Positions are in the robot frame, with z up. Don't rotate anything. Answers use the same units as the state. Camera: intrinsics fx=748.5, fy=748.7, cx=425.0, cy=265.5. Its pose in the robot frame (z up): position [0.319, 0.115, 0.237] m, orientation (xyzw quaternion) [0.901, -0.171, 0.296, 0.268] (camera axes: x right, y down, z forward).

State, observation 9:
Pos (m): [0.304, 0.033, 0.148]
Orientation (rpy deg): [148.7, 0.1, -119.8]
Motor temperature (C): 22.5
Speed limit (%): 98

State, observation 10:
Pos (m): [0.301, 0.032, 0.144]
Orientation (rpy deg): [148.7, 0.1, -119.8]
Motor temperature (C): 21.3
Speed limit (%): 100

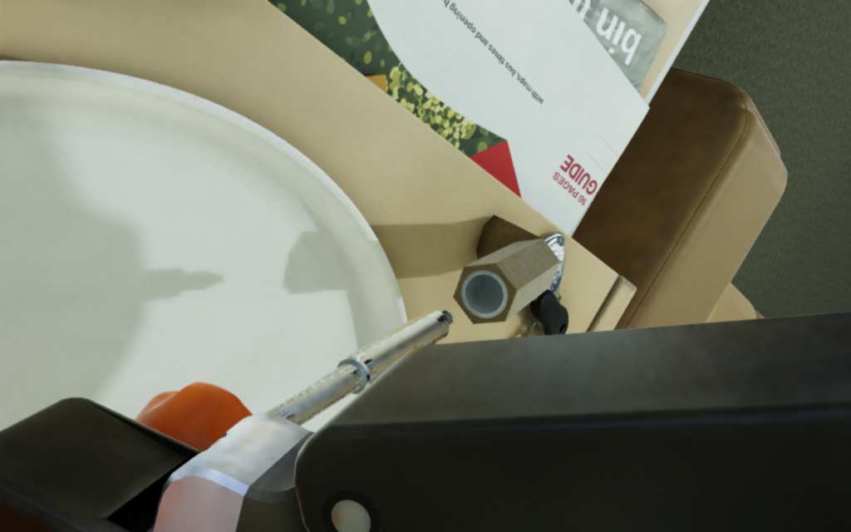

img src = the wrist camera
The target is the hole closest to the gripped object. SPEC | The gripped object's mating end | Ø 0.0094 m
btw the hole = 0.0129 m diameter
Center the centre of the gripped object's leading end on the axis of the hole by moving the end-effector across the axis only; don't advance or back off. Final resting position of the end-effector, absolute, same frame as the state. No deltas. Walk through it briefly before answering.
Now at [0.301, 0.032, 0.144]
Move by [0.003, 0.003, 0.003]
x: 0.301 + 0.003 = 0.304
y: 0.032 + 0.003 = 0.035
z: 0.144 + 0.003 = 0.147
Final answer: [0.304, 0.035, 0.147]

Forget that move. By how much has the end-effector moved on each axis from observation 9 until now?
[-0.003, -0.001, -0.004]

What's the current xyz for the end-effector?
[0.301, 0.032, 0.144]
